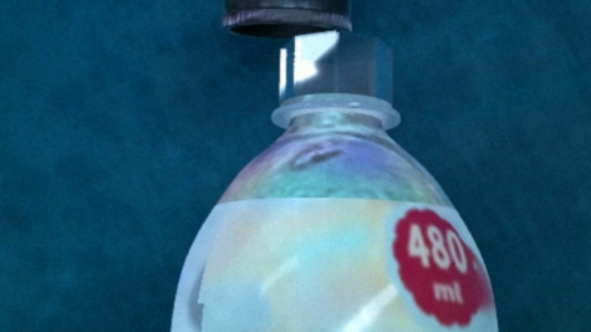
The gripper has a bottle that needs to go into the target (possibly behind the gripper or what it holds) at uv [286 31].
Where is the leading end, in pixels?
(336, 49)
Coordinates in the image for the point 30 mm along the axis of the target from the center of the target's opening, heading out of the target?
(282, 156)
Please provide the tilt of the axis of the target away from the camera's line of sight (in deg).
82°
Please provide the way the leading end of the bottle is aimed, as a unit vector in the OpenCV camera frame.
[0.02, -0.97, 0.24]
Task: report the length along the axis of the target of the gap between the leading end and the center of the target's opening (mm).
5 mm
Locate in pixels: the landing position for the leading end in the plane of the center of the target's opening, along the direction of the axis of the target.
(337, 30)
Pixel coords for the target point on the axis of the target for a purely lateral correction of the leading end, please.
(285, 50)
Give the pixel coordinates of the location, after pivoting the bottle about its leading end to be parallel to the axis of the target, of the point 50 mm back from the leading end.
(330, 264)
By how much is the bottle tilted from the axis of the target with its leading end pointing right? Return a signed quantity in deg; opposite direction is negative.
0
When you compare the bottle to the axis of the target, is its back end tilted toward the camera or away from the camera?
Toward
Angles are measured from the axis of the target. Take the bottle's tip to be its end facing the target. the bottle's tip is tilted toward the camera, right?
no
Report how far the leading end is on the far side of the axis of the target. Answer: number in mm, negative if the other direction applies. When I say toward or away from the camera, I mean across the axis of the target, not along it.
-6
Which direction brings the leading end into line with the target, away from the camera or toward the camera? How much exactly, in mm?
Away, 6 mm
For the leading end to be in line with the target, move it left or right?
Left
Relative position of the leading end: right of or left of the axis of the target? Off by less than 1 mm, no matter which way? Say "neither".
Right
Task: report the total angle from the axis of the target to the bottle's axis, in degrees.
12°
